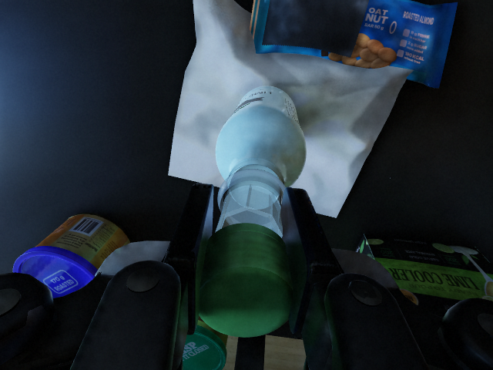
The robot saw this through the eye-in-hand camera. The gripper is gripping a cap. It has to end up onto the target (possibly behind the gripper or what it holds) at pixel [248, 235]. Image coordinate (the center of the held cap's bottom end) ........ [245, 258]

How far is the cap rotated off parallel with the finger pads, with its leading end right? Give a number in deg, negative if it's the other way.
0
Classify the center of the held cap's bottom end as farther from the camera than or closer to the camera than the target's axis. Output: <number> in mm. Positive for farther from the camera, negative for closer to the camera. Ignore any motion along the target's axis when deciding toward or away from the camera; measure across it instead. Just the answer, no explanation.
5.7
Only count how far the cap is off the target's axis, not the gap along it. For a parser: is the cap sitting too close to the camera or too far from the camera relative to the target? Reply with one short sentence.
It is too far from the camera.
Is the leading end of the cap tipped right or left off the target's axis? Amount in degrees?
6° left
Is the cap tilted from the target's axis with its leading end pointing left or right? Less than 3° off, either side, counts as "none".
Left
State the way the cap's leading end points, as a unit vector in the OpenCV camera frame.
[0.00, -0.45, 0.89]
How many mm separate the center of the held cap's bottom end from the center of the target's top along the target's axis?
3.8 mm
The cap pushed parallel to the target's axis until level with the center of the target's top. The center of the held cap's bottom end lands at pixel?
[246, 249]
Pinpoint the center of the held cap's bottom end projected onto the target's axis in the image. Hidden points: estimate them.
[246, 243]
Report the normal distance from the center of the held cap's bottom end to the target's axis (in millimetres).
5.7
